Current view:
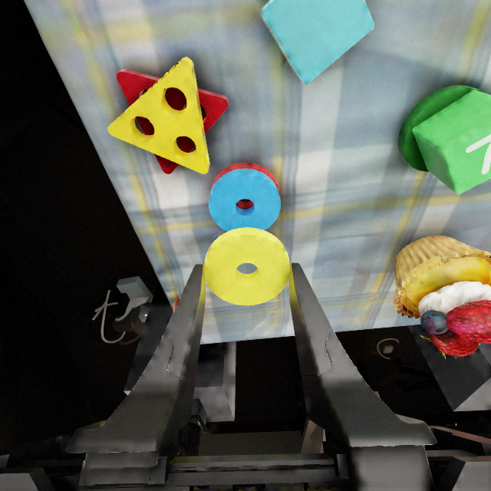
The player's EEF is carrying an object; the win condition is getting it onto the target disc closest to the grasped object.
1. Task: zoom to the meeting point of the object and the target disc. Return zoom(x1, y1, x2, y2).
zoom(140, 110, 360, 330)
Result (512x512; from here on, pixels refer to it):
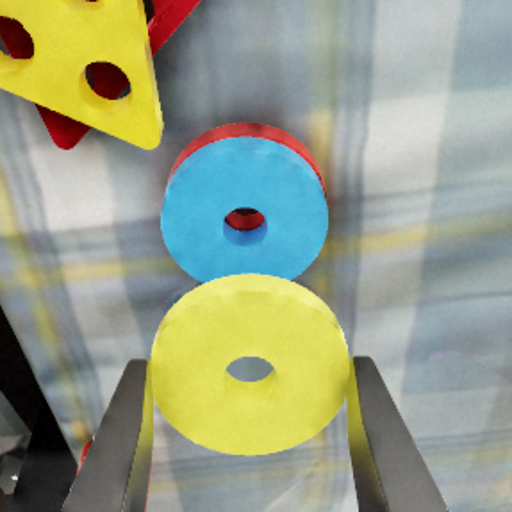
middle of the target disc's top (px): (244, 227)
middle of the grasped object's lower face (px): (249, 359)
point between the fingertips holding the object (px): (244, 365)
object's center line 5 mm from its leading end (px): (249, 372)
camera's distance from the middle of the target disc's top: 16.8 cm
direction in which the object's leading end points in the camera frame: [-0.01, -0.50, 0.87]
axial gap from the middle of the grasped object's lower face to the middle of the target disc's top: 38.3 mm
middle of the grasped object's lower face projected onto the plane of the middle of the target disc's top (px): (247, 261)

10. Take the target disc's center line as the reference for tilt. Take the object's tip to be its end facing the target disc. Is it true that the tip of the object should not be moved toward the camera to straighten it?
No

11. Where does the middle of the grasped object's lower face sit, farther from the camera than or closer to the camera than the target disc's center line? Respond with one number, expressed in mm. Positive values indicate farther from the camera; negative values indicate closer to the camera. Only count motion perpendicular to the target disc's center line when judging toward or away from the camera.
+10.9

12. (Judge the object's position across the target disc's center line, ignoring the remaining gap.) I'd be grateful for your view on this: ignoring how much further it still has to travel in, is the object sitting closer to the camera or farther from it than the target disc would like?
farther
